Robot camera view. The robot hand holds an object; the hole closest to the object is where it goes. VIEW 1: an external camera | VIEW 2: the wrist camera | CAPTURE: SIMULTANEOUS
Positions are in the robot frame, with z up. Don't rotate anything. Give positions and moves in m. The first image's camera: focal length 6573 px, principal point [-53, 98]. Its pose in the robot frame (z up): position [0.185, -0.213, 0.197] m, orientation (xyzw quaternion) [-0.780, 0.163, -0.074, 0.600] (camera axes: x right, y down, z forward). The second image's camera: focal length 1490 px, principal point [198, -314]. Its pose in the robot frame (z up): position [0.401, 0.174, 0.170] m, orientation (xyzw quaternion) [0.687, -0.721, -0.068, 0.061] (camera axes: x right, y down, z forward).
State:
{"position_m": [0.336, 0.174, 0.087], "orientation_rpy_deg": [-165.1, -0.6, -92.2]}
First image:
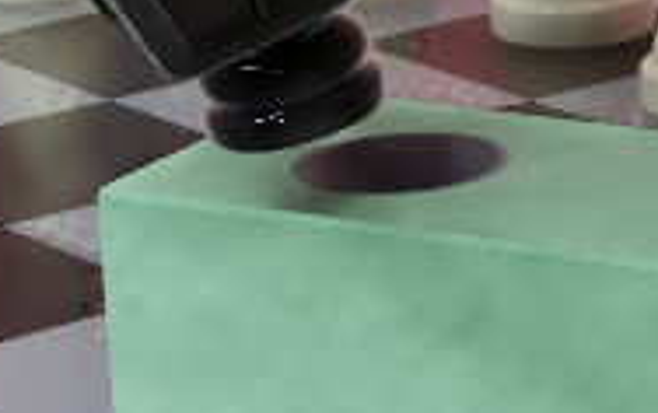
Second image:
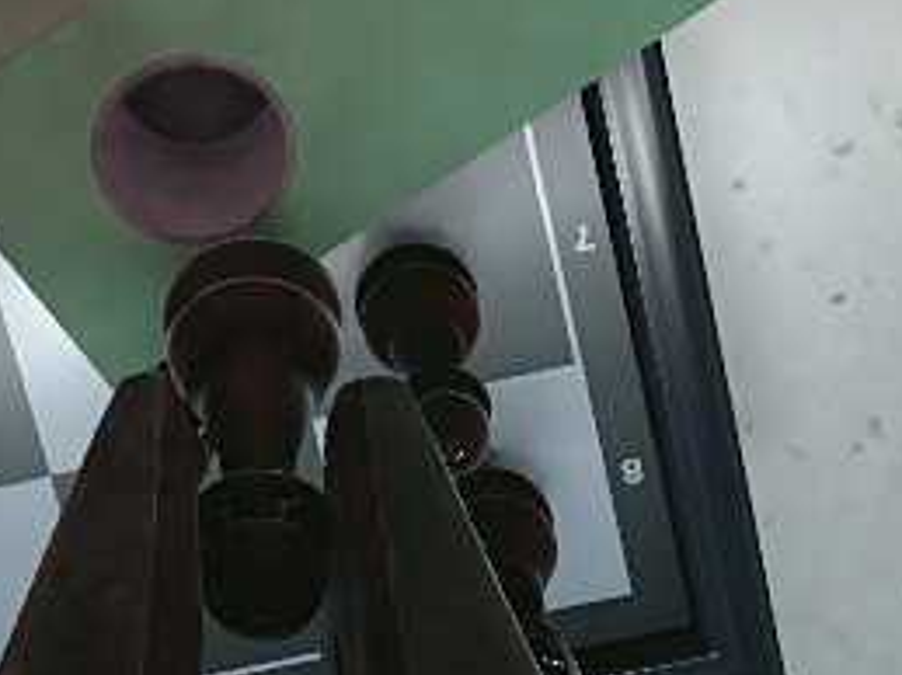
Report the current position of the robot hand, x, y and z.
[0.336, 0.174, 0.087]
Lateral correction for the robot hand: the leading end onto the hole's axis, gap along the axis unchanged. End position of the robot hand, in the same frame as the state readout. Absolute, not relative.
[0.344, 0.178, 0.087]
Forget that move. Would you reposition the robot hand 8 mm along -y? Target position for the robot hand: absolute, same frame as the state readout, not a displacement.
[0.336, 0.166, 0.087]
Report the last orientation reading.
[-165.1, -0.6, -92.2]
